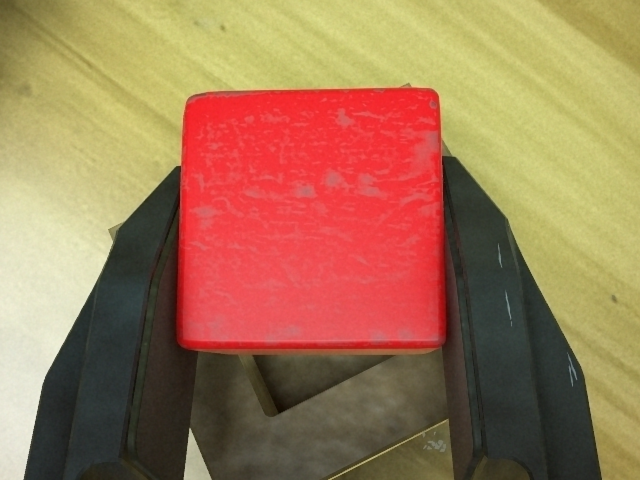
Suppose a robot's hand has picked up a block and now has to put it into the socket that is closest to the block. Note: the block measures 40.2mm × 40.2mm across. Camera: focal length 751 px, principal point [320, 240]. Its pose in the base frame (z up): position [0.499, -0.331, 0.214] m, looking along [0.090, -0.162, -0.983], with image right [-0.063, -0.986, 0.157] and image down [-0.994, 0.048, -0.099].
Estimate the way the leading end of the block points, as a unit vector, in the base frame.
[-0.09, -0.22, -0.97]

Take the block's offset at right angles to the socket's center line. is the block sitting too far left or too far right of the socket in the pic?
too far right

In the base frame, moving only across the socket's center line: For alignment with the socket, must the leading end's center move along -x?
Yes

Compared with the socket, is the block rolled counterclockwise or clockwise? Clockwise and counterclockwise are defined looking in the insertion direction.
Clockwise

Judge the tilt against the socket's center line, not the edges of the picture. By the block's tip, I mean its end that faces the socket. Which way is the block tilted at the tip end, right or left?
Left

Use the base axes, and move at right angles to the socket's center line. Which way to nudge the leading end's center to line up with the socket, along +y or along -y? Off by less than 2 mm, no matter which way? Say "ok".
+y

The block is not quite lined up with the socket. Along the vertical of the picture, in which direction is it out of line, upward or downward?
Upward

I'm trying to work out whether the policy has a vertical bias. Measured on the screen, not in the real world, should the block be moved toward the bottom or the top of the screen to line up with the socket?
Bottom

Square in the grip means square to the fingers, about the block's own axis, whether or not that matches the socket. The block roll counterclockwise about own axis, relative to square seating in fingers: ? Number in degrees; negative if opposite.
-1

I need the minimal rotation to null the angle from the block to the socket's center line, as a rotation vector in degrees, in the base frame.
[-1, 6, -1]

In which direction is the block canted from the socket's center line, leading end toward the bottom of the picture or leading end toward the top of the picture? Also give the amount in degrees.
Up, 6°

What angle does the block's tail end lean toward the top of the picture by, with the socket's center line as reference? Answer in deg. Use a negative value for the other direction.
-6
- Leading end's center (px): [325, 254]
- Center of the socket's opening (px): [315, 284]
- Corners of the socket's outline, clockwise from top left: [188, 243], [359, 159], [450, 327], [267, 420]
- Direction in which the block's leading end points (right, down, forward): [0.07, 0.17, 0.98]

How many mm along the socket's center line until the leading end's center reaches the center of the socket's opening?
Can't tell exactly from nearly end-on: probably 1 to 18 mm. A look from the side would help.
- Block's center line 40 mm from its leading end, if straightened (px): [301, 187]
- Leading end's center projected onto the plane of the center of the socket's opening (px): [328, 262]
